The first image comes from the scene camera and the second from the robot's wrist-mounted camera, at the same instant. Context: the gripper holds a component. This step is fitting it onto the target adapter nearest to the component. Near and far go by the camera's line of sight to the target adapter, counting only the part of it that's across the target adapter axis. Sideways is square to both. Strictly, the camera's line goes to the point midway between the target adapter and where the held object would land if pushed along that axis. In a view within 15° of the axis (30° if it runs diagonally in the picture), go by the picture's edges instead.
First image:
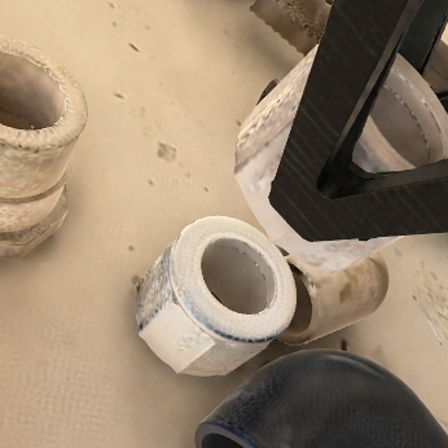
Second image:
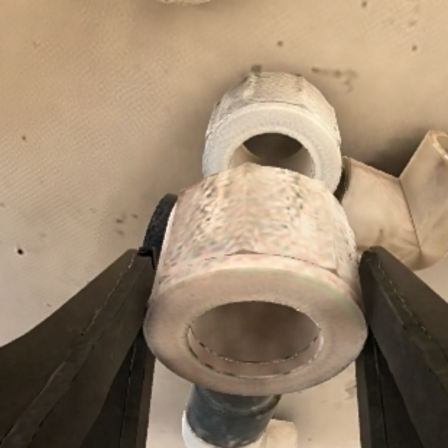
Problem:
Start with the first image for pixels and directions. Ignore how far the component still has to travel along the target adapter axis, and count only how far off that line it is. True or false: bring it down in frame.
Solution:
True

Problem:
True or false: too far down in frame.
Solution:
False

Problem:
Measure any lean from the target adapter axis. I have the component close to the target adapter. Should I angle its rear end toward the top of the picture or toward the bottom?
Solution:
Top

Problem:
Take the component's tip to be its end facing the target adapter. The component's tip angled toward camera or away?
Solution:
toward

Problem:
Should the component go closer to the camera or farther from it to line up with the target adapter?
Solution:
Farther

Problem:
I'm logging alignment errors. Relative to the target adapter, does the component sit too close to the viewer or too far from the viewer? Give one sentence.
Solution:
It sits too close to the viewer.
